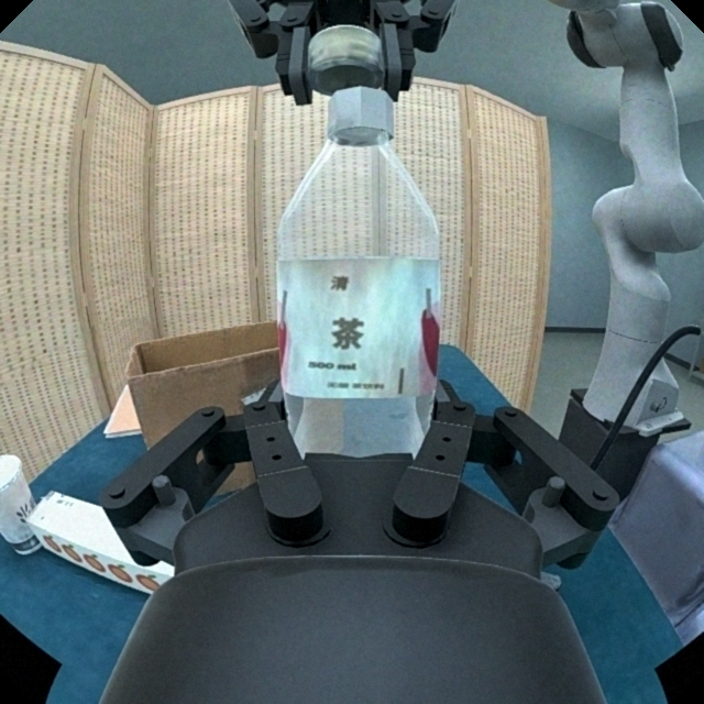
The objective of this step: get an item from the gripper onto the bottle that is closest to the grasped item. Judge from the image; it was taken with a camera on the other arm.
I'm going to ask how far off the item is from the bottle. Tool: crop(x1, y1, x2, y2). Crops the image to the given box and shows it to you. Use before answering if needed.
crop(250, 0, 430, 180)
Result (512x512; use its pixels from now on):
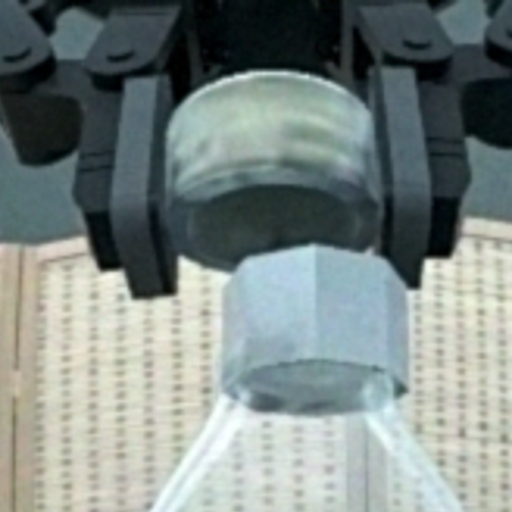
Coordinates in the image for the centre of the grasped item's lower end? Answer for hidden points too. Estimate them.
(273, 228)
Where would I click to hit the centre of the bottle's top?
(314, 284)
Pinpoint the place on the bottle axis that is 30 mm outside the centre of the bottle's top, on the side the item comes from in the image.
(311, 130)
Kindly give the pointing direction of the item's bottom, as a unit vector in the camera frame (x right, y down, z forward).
[0.03, 0.97, 0.25]
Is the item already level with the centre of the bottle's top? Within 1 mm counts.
no
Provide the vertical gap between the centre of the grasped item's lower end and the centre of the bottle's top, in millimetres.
10.2
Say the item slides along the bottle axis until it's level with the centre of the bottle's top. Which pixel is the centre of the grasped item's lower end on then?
(274, 284)
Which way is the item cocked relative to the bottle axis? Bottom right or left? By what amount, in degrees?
1 deg right
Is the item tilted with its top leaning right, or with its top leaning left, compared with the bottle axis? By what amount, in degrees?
1 deg left
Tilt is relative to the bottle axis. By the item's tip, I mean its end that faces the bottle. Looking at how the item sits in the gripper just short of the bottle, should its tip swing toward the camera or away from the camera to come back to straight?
Its tip should swing 3° away from the camera.
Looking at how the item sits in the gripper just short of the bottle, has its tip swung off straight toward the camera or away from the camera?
Its tip has swung 3° toward the camera.
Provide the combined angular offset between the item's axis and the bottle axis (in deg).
3
